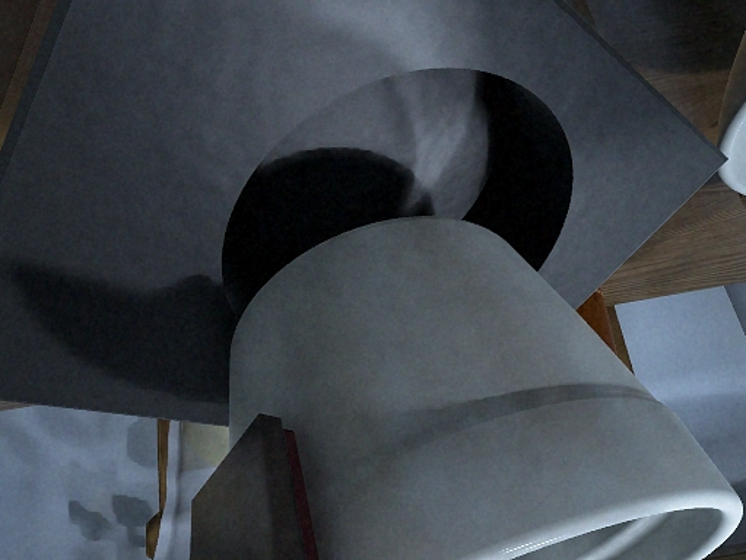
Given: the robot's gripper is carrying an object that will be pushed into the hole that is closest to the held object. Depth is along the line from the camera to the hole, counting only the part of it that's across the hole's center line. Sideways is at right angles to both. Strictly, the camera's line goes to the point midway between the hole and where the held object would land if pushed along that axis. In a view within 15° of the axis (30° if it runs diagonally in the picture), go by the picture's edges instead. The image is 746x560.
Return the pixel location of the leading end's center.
[380, 326]

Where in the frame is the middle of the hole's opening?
[408, 248]

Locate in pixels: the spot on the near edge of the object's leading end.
[324, 235]

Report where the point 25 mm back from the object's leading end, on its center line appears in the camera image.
[417, 416]

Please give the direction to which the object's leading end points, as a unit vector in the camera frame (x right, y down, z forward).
[-0.29, -0.70, 0.65]

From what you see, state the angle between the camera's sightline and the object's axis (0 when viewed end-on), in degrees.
54 deg

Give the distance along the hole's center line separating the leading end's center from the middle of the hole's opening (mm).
3.0 mm

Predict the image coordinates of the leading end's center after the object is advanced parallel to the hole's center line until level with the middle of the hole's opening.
[376, 318]

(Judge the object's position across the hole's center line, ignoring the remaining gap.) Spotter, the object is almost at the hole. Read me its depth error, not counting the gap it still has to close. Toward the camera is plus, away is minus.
-16.1 mm

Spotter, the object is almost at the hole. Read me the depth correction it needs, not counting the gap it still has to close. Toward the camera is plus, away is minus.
+16.1 mm

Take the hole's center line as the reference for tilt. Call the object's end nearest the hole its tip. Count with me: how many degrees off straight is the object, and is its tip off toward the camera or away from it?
3 degrees, toward the camera.

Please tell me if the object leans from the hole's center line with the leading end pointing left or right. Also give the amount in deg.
right, 3 deg

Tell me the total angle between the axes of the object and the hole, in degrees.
4 deg
